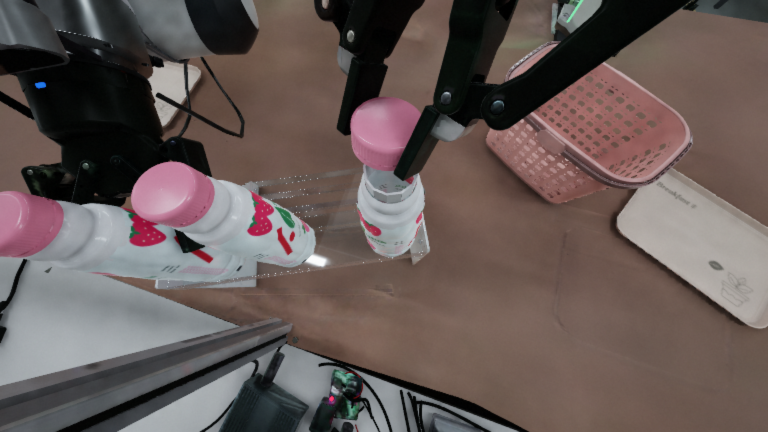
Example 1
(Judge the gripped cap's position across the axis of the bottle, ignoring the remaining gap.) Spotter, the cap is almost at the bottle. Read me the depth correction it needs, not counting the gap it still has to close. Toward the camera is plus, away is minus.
+11 mm

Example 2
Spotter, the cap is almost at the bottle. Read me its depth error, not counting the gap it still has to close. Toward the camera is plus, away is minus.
-11 mm

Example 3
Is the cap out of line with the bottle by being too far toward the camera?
No

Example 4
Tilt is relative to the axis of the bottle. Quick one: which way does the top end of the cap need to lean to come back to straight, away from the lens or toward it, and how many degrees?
Toward the lens, 9°

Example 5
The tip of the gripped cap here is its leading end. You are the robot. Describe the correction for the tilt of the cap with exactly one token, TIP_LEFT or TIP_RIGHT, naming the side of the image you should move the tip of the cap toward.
TIP_RIGHT

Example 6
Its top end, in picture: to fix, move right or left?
left

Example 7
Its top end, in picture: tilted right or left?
right

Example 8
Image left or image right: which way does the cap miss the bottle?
Image left

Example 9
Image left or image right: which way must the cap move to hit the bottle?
Image right
